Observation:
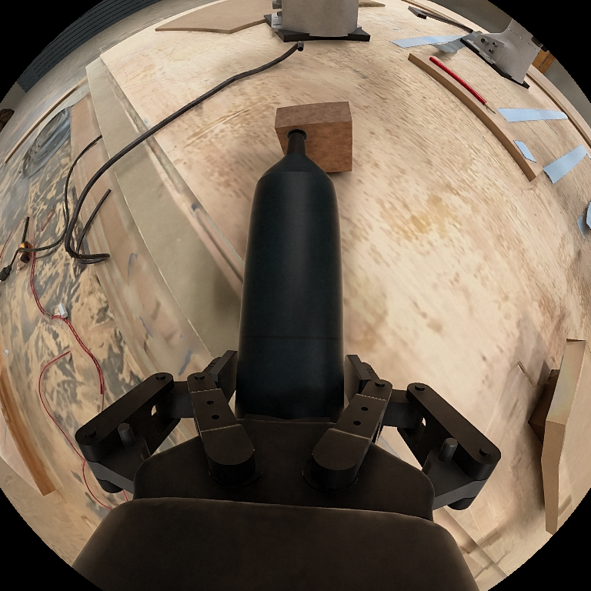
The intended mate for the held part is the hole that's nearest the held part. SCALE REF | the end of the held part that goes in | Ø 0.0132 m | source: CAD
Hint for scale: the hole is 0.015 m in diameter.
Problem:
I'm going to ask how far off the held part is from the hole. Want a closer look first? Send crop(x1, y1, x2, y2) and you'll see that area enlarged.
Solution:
crop(250, 100, 350, 200)
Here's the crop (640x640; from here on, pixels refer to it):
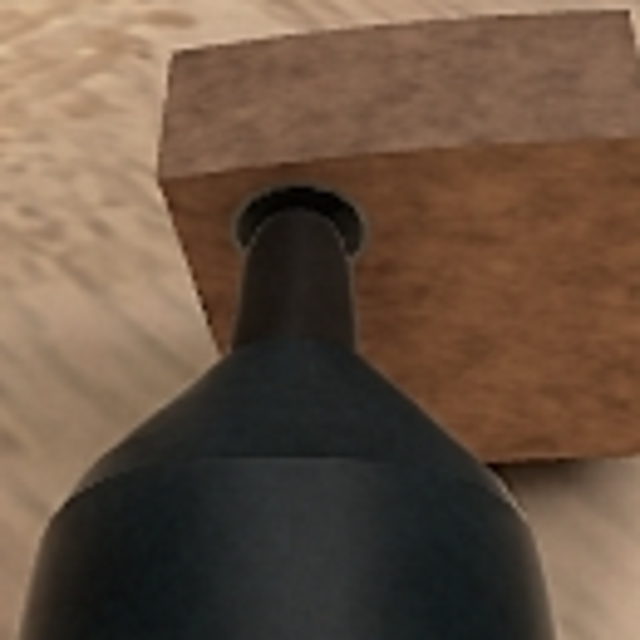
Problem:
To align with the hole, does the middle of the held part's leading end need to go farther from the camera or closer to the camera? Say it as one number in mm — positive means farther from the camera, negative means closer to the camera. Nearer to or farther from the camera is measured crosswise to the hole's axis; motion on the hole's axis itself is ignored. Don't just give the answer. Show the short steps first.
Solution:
Leading end at (297, 240), hole at (300, 231)
Gap along the axis ≈ 3.4 mm
Pushed straight in, it lands at (298, 221)
Its miss has a component of 9.9 px closer to the camera
Scale that way ≈ 5.89 px/mm
Offset = 9.9 / 5.89 = 1.7 mm
Answer: 1.7
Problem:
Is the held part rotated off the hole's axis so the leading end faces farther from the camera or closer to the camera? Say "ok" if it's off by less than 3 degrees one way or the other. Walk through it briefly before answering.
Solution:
Leading end at (297, 240)
50 mm back along its center line: (288, 553)
If it were straight, that would be at (286, 573)
The difference has a component of 19.4 px closer to the camera
At about 5.69 px/mm, that's 19.4 / 5.69 = 3.4 mm
Its back end leans asin(3.4 / 50) = 4° that way, so its leading end points farther from the camera
Answer: Farther
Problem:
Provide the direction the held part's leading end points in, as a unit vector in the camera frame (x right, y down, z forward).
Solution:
[0.02, -0.97, 0.24]
